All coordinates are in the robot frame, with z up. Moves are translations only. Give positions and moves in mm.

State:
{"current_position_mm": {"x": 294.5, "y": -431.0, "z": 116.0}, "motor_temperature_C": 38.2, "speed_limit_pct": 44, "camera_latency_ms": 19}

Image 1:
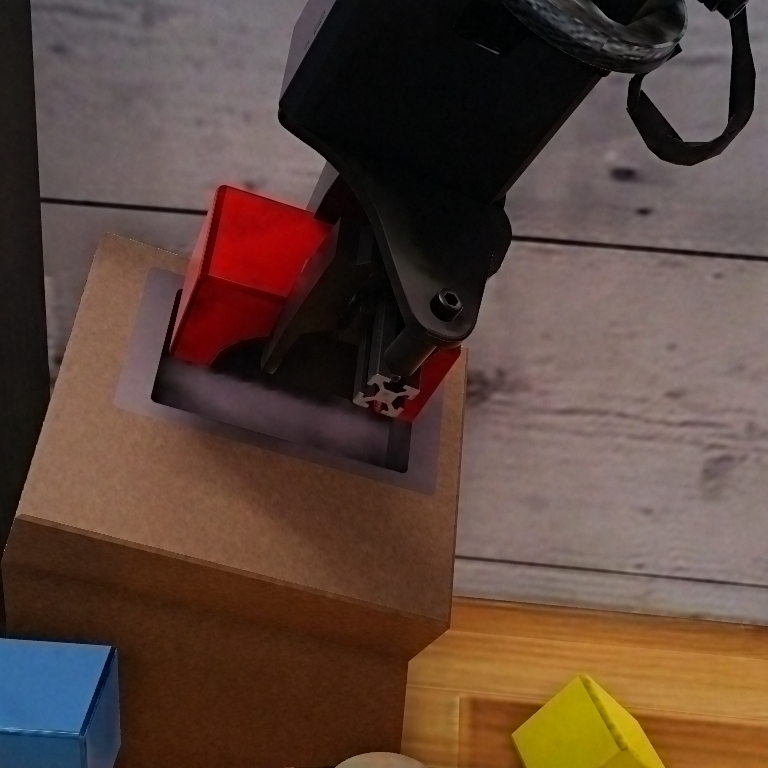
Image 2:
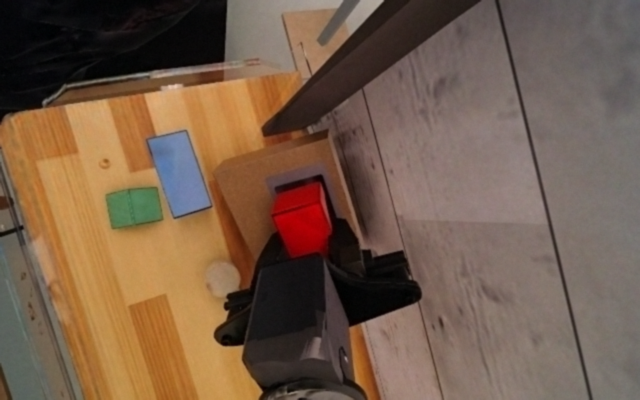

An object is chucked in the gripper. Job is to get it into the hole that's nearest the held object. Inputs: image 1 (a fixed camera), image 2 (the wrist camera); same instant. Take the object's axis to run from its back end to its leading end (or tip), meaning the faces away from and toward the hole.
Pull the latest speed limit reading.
44%
